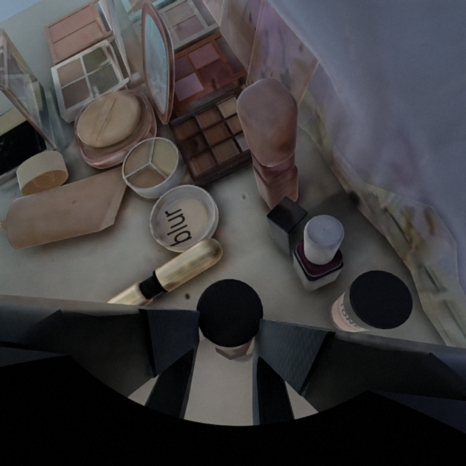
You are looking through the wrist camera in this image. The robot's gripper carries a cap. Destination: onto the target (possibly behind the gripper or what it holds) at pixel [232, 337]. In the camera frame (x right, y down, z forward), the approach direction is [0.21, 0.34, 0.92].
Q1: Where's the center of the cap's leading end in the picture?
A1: (228, 319)
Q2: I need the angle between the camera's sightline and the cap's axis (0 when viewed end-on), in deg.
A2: 8.7°
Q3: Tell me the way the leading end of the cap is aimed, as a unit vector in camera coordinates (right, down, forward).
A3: [-0.04, 0.43, 0.90]
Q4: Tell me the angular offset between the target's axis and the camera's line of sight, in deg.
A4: 12.4°
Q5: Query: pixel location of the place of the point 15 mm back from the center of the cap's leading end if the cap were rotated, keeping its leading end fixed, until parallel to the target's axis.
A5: (216, 316)
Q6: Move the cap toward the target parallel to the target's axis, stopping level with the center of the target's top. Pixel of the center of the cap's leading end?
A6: (234, 321)
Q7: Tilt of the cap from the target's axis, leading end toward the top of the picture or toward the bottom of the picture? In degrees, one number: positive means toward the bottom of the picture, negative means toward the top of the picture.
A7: 5.0
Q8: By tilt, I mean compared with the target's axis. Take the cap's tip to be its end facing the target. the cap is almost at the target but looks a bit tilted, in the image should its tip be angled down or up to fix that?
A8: its tip should be angled up.
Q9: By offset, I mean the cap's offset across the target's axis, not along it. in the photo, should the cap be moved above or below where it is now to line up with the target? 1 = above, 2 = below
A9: 2
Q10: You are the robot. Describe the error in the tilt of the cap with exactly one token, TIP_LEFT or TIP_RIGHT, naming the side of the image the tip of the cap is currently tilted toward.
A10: TIP_LEFT
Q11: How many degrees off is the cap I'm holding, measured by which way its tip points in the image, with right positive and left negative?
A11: -14.6°
